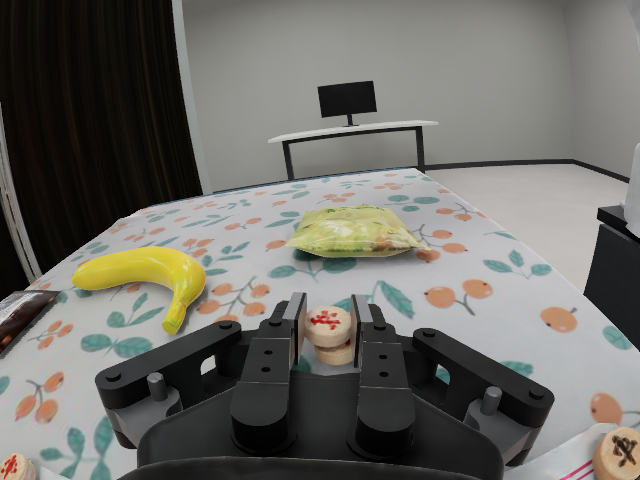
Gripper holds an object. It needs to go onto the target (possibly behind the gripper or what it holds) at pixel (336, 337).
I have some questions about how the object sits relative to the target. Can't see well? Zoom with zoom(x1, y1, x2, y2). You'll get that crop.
zoom(250, 270, 370, 390)
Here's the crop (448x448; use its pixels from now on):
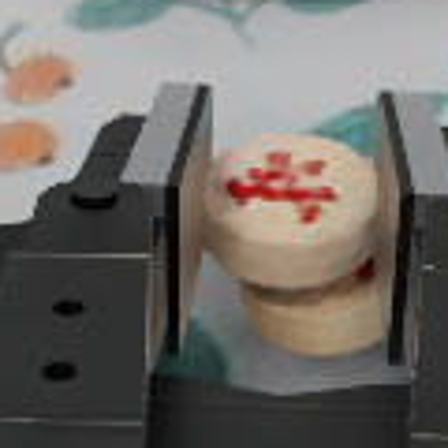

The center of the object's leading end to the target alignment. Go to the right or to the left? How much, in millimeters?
Right, 4.3 mm

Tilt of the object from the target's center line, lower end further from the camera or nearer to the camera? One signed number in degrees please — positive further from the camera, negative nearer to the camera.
1

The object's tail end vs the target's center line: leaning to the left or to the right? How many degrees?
Right, 9 degrees

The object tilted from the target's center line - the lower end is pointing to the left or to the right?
Left

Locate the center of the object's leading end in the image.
[289, 234]

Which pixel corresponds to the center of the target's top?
[323, 252]

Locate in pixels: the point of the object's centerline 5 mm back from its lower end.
[290, 206]

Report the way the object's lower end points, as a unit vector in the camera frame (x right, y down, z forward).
[-0.01, 0.92, 0.39]

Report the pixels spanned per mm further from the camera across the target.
4.6

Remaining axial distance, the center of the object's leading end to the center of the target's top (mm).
4.1 mm

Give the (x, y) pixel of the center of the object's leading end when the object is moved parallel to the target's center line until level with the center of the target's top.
[293, 256]
